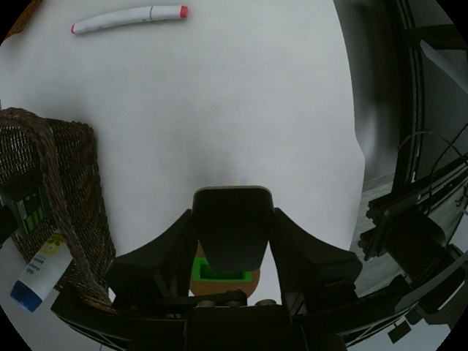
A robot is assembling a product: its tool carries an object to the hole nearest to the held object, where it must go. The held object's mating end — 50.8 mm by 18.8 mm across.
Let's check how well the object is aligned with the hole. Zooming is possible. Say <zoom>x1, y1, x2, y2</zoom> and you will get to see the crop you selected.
<zoom>170, 170, 310, 310</zoom>
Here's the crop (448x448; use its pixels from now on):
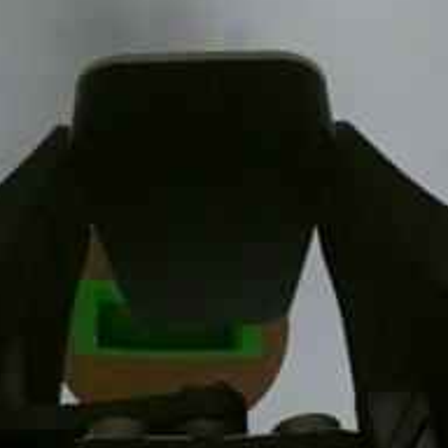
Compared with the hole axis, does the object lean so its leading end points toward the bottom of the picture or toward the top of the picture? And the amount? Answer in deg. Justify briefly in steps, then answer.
Leading end at (209,302)
50 mm back along its center line: (206,238)
If it were straight, that would be at (232,253)
The difference has a component of 15.8 px toward the top of the picture
At about 3.57 px/mm, that's 15.8 / 3.57 = 4.4 mm
Its tail end leans asin(4.4 / 50) = 5° that way, so its leading end points toward the bottom of the picture
Final answer: 5 degrees down
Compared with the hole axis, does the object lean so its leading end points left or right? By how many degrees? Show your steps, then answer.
Leading end at (209,302)
50 mm back along its center line: (206,238)
If it were straight, that would be at (232,253)
The difference has a component of 25.7 px left
At about 3.87 px/mm, that's 25.7 / 3.87 = 6.6 mm
Its tail end leans asin(6.6 / 50) = 8° that way, so its leading end points right
Final answer: 8 degrees right
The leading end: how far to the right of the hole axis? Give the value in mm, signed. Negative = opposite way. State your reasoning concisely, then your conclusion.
Leading end at (209,302), hole at (168,320)
Gap along the axis ≈ 28.1 mm
Pushed straight in, it lands at (199,321)
Its miss has a component of 31.2 px right
Scale that way ≈ 2.69 px/mm
Offset = 31.2 / 2.69 = 11.6 mm
Final answer: 11.6
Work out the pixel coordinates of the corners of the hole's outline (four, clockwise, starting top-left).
(95,287), (241,291), (244,349), (92,347)
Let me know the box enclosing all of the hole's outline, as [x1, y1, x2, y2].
[92, 287, 244, 349]
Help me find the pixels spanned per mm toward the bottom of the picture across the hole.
2.5
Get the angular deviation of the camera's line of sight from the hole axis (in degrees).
13
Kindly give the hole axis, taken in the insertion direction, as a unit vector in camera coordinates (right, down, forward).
[-0.11, 0.67, 0.73]
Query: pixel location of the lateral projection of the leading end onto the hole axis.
(173,301)
